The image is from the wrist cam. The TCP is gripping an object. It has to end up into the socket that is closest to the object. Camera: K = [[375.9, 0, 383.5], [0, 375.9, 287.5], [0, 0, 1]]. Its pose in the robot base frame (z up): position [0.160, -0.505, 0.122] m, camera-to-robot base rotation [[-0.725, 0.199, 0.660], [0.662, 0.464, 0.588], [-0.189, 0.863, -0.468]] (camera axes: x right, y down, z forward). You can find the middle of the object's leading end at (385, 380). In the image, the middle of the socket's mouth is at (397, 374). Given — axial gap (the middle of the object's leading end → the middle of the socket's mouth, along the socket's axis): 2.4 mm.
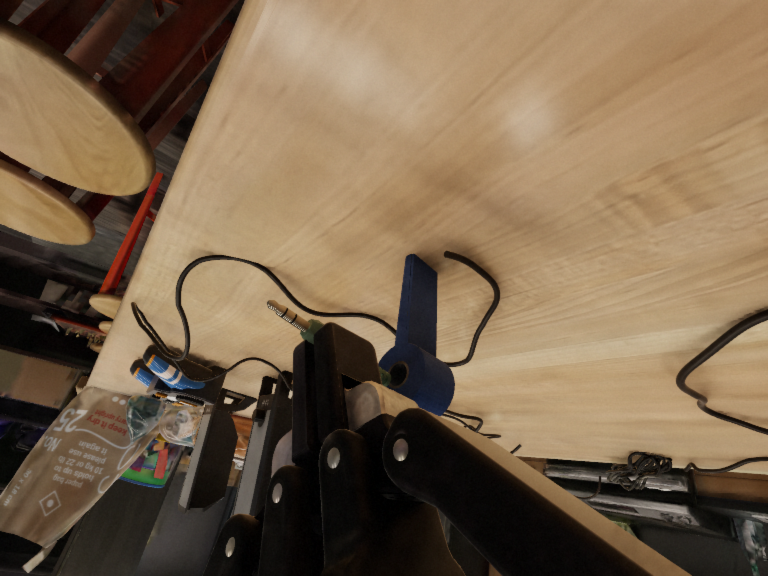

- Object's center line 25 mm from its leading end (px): (333, 345)
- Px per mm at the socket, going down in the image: 2.8
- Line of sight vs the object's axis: 55.0°
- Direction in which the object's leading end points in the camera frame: [0.69, 0.57, 0.45]
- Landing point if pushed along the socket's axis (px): (390, 383)
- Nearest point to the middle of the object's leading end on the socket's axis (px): (393, 372)
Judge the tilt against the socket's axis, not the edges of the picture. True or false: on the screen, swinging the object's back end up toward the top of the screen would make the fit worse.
True
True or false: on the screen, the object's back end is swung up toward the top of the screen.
True
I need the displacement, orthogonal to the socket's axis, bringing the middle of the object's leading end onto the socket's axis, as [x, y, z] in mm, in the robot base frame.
[-2.9, 0.0, -3.0]
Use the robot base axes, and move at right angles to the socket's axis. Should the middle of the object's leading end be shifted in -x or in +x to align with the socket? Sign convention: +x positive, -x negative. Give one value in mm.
-2.9
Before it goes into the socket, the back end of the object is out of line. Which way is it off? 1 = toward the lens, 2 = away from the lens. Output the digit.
2
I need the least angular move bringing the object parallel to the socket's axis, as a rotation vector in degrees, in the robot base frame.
[-9, 0, -5]
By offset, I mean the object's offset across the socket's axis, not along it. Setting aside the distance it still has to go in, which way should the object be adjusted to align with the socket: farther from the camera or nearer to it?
Nearer
